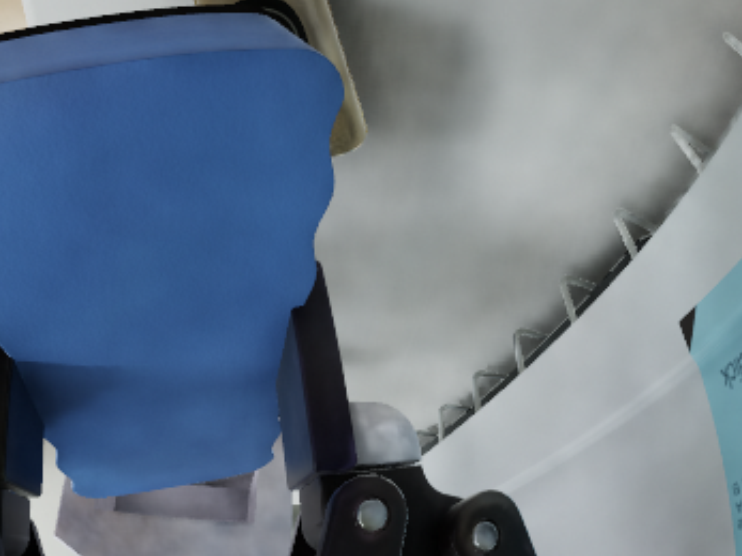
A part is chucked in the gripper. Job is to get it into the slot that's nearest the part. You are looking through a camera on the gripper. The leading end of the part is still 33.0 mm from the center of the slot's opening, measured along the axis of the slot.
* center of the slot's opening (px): [176, 485]

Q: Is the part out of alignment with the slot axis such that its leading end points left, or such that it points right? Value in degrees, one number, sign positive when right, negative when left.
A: -1
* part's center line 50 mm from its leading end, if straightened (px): [155, 358]
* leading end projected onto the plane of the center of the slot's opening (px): [176, 486]

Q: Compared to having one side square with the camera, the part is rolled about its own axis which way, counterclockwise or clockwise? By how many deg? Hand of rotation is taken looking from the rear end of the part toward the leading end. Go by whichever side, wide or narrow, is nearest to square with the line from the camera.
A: counterclockwise, 3°
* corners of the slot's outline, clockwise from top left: [103, 448], [258, 460], [255, 523], [93, 509]
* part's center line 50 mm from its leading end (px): [156, 333]

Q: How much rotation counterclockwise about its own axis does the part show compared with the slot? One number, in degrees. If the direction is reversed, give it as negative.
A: 16

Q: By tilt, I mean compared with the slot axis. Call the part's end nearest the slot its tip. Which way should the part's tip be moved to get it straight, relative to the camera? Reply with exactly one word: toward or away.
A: away

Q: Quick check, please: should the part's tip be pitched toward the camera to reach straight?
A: No

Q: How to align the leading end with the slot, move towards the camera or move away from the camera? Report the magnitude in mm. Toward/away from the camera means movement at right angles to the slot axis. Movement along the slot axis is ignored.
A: away, 0.1 mm

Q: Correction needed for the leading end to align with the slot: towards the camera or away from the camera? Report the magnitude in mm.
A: away, 0.1 mm
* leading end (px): [170, 452]
